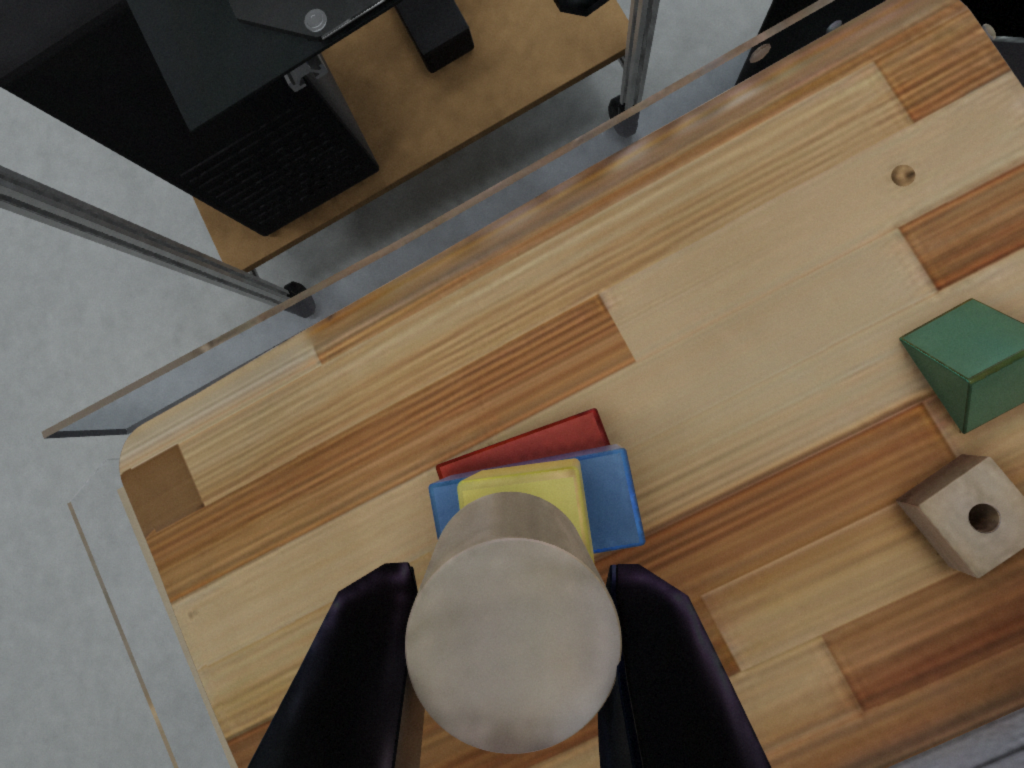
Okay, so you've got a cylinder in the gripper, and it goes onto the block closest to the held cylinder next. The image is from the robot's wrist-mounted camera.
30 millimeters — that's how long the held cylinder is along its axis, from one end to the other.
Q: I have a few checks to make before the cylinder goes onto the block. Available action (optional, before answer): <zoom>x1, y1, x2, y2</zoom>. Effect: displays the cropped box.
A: <zoom>360, 400, 690, 730</zoom>
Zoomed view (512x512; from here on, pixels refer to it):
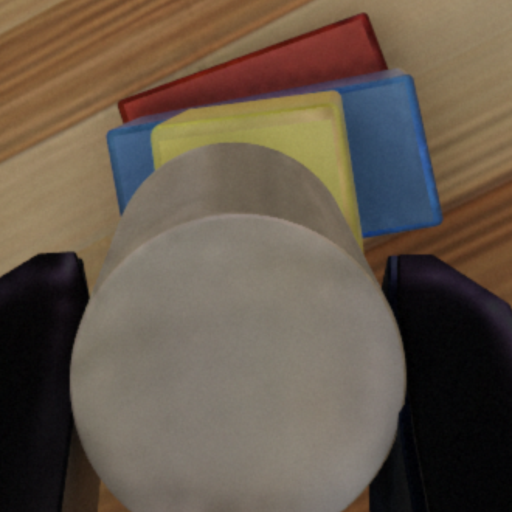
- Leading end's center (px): x=232, y=259
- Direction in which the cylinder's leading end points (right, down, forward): [-0.02, -0.01, 1.00]
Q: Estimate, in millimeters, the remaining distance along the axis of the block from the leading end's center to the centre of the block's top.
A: Unclear when looking along the axis: probably 17 to 31 mm. A look from the side would help.
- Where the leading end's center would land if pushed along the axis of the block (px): x=258, y=207
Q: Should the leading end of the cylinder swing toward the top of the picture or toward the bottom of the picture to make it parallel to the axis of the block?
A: Down
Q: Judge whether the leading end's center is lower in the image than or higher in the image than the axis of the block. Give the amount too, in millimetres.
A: 0 mm
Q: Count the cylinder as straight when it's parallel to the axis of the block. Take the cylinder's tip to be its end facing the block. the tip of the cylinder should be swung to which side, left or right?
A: right
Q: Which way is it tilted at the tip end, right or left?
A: left
